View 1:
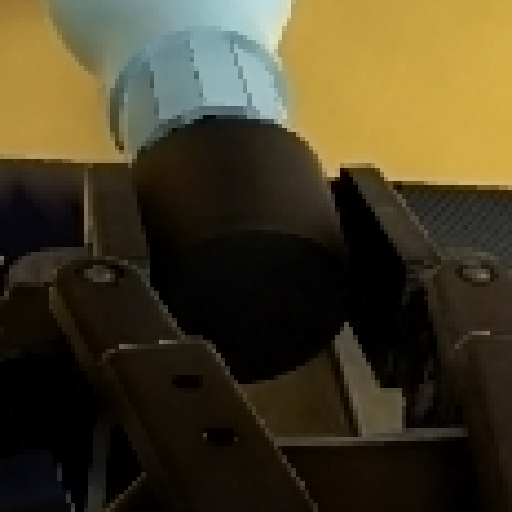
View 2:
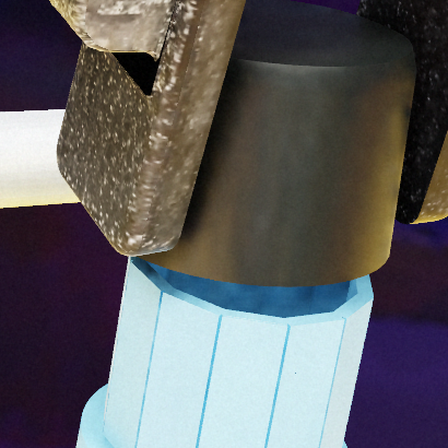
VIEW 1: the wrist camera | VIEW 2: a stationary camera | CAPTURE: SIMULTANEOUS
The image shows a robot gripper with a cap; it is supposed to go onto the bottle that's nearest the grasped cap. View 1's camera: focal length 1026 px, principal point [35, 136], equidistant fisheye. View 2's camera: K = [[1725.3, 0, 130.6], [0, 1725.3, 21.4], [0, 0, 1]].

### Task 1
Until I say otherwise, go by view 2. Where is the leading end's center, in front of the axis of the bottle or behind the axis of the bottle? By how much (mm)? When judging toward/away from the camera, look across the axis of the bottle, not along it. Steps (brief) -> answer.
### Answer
View 2: leading end at [244, 232], bottle at [250, 264]
View 1: leading end at [222, 202], bottle at [216, 182]
Let g be the gap along the axis, d the offset away from view 2's camera, and s the offset to the right in view 2
s ≈ -1.6 mm
In view 2 it looks 3.7 mm out along the axis: 0.91 g + 0.42 d = 3.7
In view 1 it looks 0.2 mm across the axis (right is positive): -0.82 d - 0.58 s = 0.2
Solving: g = 3.7 mm, d = 0.9 mm
Final answer: 0.9 mm behind

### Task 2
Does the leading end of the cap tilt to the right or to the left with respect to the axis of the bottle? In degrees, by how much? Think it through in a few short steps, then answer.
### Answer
Leading end at [244, 232]
20 mm back along its center line: [260, 82]
If it were straight, that would be at [270, 87]
The difference has a component of 11.5 px to the left
At about 8.01 px/mm, that's 11.5 / 8.01 = 1.4 mm
Its rear end leans asin(1.4 / 20) = 4° that way, so its leading end points to the right
Final answer: 4 degrees right

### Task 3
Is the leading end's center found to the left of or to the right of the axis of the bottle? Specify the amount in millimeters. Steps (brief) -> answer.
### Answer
Leading end at [244, 232], bottle at [250, 264]
Gap along the axis ≈ 3.7 mm
Pushed straight on, it lands at [239, 258]
Its miss has a component of 12.3 px to the left
Scale that way ≈ 7.81 px/mm
Offset = 12.3 / 7.81 = 1.6 mm
Final answer: 1.6 mm left

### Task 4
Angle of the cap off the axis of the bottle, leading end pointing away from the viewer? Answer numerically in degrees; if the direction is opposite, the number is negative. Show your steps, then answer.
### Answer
If it were straight, the cap would be seen about 66° from end-on
It's seen about 71° from end-on
Its rear end leans 71 - 66 = 5° away from the viewer, so its leading end points toward the viewer
Final answer: -5
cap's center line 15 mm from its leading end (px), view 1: [233, 262]
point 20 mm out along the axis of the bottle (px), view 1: [232, 251]
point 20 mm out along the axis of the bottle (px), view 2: [277, 119]
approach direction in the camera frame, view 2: [-0.15, 0.94, 0.30]
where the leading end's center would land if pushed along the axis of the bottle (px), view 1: [219, 190]
